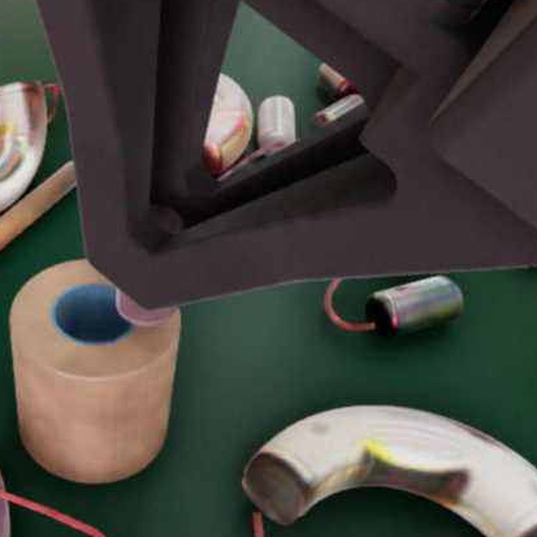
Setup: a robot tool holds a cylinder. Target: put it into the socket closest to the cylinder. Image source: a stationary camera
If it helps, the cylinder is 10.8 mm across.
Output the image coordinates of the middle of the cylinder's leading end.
[146, 307]
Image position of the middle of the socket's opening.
[94, 313]
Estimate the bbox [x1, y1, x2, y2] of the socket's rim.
[54, 285, 134, 342]
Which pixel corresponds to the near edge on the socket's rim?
[92, 342]
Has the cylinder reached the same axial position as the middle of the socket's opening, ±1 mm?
No
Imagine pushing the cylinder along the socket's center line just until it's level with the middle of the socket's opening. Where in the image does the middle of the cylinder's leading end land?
[145, 325]
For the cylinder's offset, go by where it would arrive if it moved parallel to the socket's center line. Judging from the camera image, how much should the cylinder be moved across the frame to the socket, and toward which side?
9.3 mm toward the left
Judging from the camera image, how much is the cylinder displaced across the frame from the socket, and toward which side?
9.3 mm toward the right
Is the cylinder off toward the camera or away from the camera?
toward the camera
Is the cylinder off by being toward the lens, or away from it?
Toward the lens, 2.5 mm.
